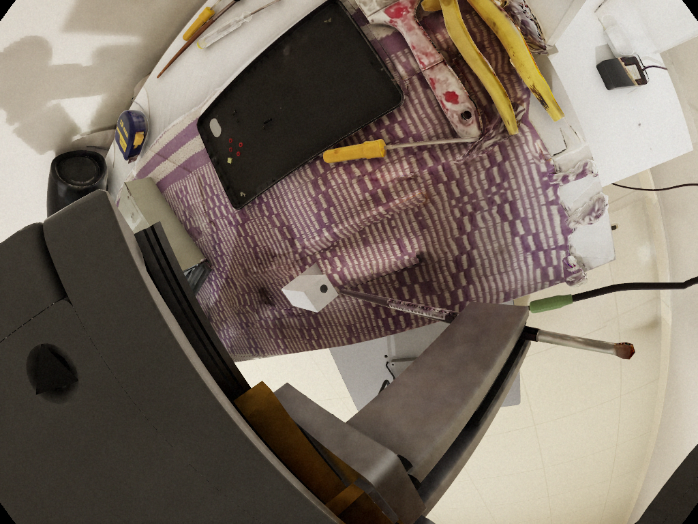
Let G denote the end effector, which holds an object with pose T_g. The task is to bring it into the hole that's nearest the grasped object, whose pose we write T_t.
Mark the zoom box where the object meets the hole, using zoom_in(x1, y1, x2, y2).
zoom_in(290, 250, 390, 350)
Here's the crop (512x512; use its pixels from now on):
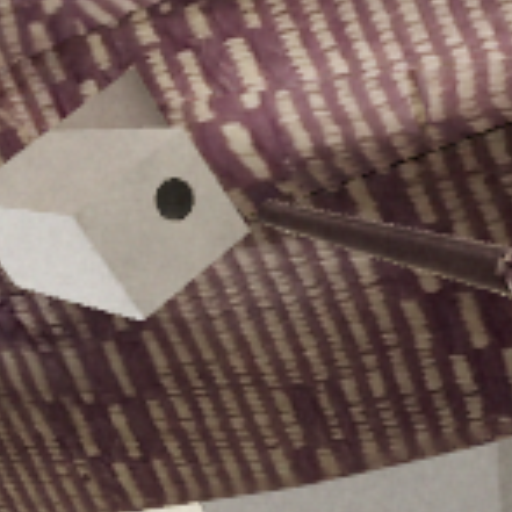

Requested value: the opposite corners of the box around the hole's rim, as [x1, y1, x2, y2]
[156, 179, 192, 219]

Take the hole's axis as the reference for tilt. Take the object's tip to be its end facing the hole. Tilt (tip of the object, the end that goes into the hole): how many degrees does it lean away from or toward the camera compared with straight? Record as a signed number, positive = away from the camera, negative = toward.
-3.9°

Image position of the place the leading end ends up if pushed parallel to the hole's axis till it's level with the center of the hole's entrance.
(228, 208)

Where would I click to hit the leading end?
(263, 211)

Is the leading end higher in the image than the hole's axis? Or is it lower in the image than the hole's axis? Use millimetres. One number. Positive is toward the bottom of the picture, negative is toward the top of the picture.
1

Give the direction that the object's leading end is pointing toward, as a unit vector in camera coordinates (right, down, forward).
[-0.53, -0.04, 0.85]

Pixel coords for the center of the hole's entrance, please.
(174, 199)

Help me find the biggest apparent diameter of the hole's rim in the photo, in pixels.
39

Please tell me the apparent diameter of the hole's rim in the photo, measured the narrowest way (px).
36

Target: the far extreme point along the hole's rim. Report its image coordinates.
(192, 200)

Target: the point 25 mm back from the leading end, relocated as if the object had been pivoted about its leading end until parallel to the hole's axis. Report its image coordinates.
(358, 218)

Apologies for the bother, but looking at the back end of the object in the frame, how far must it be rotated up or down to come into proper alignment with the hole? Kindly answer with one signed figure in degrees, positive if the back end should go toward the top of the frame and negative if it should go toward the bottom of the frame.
+5.0°

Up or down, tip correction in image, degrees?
Down 5.0°

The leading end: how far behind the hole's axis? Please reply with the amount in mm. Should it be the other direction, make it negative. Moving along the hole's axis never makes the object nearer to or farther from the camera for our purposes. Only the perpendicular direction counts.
8

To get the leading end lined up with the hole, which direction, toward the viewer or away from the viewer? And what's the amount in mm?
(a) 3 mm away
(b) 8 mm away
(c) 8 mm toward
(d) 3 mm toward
c

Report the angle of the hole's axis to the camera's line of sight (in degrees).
24.0
